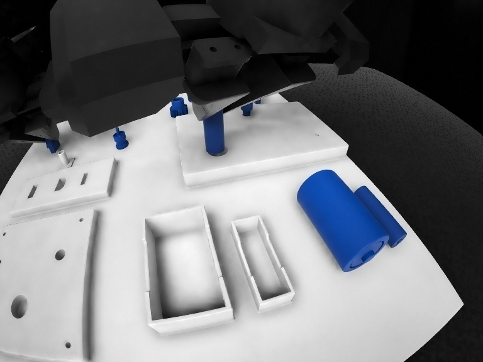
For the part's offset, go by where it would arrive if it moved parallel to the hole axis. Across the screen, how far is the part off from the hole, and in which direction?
2 mm to the left
